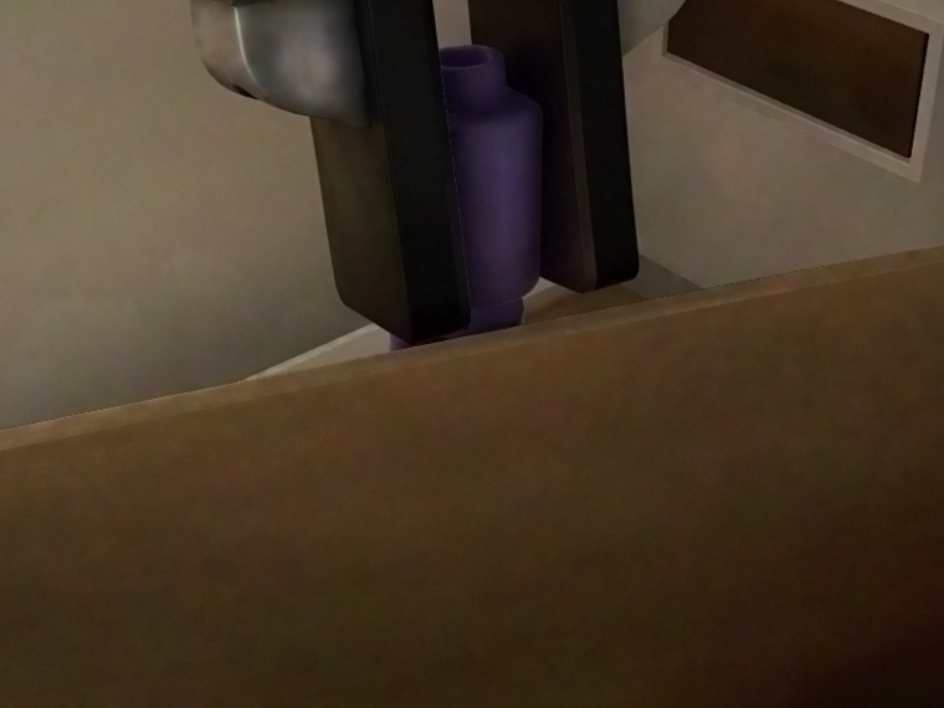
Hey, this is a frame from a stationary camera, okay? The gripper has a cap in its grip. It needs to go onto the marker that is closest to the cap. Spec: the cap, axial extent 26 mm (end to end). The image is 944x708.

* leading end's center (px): (469, 281)
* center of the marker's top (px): (458, 303)
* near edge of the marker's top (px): (456, 340)
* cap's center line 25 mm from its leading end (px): (459, 67)
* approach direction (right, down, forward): [0.02, 0.79, 0.61]
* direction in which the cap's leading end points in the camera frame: [0.09, 0.86, 0.50]
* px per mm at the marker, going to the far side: 4.6
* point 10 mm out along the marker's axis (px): (461, 230)

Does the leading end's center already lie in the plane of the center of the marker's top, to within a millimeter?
no
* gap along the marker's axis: 7.4 mm
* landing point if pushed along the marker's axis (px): (467, 335)

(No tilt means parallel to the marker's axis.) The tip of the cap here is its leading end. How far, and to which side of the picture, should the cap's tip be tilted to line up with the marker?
5° to the left

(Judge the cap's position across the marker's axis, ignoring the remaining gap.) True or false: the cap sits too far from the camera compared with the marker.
False

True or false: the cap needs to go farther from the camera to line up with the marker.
True

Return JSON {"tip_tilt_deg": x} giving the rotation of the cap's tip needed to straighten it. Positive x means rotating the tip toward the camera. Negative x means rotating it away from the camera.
{"tip_tilt_deg": -7}

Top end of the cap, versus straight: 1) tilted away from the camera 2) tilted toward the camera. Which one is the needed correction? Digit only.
2
